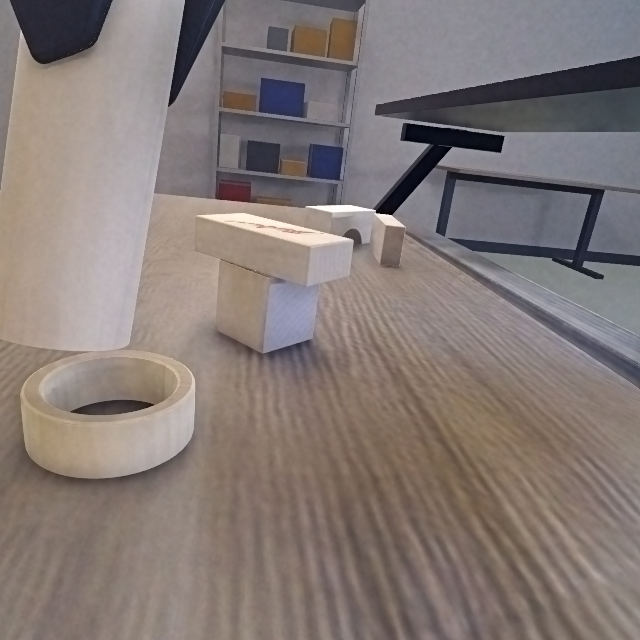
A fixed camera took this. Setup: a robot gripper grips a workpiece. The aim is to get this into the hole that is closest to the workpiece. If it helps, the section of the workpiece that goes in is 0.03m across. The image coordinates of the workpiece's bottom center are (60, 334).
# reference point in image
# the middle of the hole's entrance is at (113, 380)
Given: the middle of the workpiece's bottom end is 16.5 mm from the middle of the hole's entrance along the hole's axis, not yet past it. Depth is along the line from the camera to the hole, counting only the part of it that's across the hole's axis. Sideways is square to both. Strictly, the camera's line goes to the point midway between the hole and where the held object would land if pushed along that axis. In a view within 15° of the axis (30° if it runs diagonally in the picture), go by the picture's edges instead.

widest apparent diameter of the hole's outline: 138 px
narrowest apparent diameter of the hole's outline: 59 px

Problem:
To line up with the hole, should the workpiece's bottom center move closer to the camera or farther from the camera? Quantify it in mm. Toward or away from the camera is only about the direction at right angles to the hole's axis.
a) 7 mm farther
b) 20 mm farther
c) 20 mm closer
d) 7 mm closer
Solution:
a

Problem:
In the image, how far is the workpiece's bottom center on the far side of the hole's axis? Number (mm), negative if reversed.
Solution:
-7

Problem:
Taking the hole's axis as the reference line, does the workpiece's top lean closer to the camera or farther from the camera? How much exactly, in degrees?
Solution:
farther, 10°

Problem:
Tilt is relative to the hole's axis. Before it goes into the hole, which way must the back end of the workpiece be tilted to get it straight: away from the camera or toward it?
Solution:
The back end must be tilted 10° toward the camera.
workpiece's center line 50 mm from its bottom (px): (92, 113)
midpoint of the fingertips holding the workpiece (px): (118, 86)
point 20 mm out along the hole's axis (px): (111, 308)

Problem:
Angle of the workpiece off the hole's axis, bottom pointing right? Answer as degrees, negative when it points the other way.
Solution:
-10

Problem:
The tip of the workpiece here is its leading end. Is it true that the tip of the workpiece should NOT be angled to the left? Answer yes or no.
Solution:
yes
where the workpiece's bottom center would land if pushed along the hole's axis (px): (64, 397)
